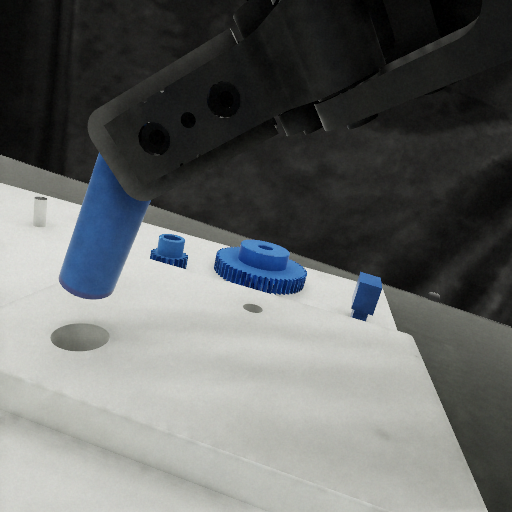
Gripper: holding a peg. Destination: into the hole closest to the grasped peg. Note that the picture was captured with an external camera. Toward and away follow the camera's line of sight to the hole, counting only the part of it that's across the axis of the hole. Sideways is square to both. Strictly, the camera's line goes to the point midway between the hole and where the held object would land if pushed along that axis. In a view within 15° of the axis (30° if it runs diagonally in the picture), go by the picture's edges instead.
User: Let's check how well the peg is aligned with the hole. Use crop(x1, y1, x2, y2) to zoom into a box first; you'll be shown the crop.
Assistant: crop(0, 160, 270, 430)
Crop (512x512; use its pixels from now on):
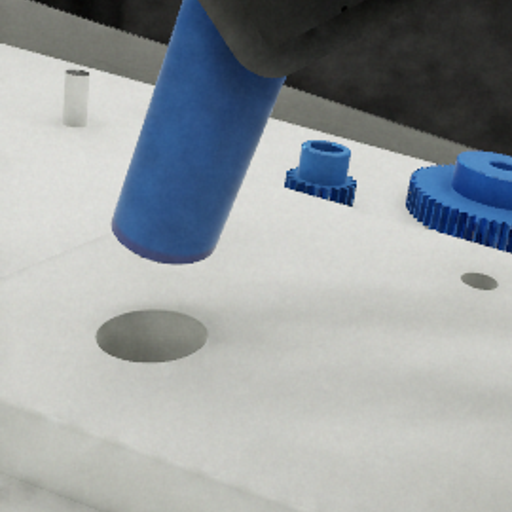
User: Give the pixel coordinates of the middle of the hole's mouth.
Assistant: [153, 333]
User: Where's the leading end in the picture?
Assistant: [165, 234]
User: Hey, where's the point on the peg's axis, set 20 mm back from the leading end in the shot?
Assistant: [203, 130]
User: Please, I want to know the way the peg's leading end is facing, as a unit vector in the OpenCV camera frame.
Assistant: [-0.46, 0.80, 0.38]
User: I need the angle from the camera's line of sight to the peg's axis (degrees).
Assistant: 53.7
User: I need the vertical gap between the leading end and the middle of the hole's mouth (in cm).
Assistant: 1.82
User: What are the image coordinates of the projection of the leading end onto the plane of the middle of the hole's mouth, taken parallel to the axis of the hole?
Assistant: [155, 333]
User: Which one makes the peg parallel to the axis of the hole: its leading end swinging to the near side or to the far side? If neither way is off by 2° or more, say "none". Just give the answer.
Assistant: near side
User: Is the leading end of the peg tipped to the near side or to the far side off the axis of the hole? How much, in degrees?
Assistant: 13.3° to the far side
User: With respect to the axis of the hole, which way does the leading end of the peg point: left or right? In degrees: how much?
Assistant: 11.1° left
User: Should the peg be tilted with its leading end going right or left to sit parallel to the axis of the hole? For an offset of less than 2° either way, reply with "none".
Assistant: right
